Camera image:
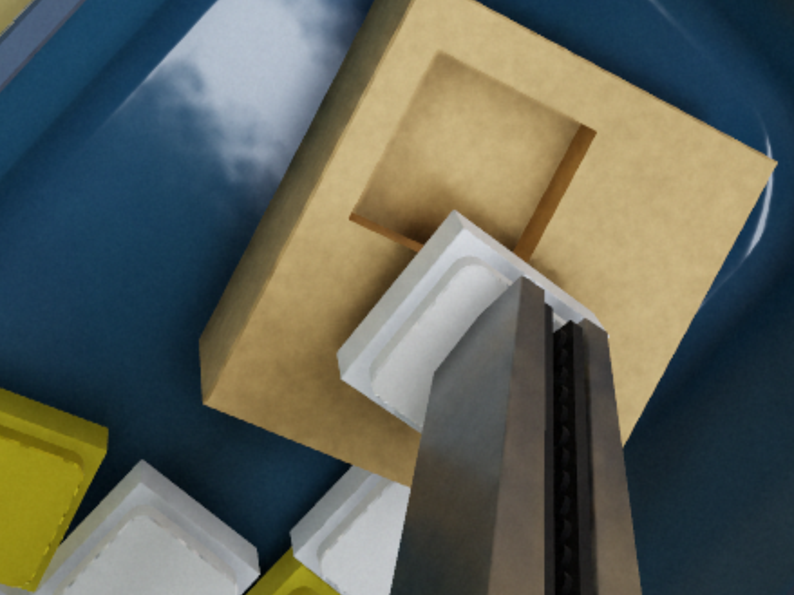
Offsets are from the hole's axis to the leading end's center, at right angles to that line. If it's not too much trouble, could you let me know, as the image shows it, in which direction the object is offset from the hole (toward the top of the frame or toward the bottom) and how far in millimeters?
Toward the bottom of the frame, 24.5 mm
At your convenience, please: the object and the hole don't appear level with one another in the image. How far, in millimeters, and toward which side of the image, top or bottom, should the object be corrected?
Toward the top, 24.5 mm
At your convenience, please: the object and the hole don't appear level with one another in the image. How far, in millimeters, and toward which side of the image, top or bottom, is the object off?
Toward the bottom, 24.5 mm
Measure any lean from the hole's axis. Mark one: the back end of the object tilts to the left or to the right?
left
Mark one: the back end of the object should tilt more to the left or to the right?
right
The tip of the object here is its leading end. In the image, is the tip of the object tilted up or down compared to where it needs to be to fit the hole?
up
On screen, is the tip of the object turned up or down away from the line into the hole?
up
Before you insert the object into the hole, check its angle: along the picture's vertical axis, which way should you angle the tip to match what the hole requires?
Down
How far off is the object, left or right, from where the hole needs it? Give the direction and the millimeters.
3.9 mm left
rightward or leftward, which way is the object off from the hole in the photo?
leftward
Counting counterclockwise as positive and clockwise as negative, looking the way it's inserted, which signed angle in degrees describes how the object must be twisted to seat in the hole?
10.4°
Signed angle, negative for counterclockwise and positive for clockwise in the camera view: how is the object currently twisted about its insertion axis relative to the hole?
10.4°
